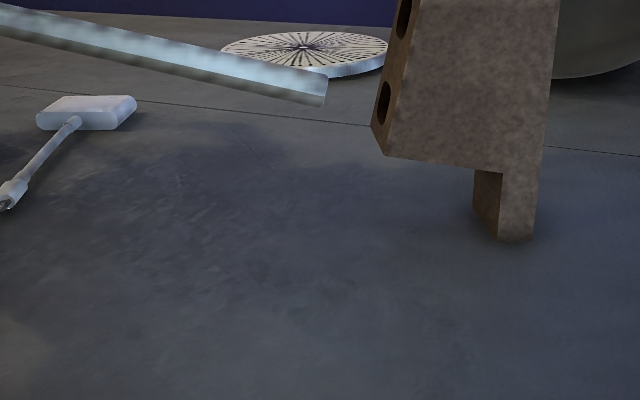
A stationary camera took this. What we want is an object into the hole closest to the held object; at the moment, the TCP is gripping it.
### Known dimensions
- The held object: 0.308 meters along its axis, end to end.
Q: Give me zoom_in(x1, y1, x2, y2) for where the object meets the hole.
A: zoom_in(210, 0, 430, 220)
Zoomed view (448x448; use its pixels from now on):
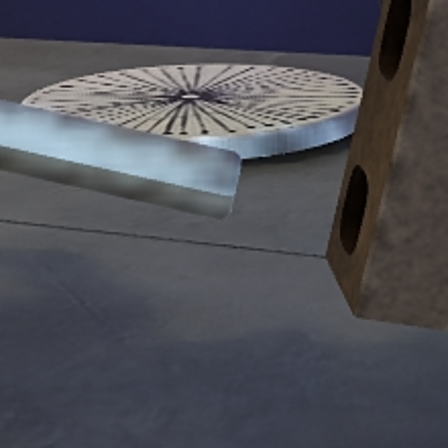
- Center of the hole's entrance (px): (353, 209)

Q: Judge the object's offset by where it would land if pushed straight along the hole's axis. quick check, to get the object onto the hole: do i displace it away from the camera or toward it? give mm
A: toward the camera, 5.4 mm

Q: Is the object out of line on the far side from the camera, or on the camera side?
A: On the far side from the camera, 5.4 mm.
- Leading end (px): (236, 187)

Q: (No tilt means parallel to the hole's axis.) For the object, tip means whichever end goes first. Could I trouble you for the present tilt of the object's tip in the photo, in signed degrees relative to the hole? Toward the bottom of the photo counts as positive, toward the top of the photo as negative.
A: +2.0°
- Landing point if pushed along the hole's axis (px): (345, 204)

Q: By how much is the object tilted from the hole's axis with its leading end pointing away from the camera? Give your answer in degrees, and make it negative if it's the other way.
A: -7.5

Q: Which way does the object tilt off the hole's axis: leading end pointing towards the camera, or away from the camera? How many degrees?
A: Towards, 7.5°
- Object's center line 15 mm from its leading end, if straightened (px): (129, 170)
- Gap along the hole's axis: 15.6 mm
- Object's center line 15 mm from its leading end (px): (130, 166)
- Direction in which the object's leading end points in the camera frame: [0.98, 0.19, 0.03]
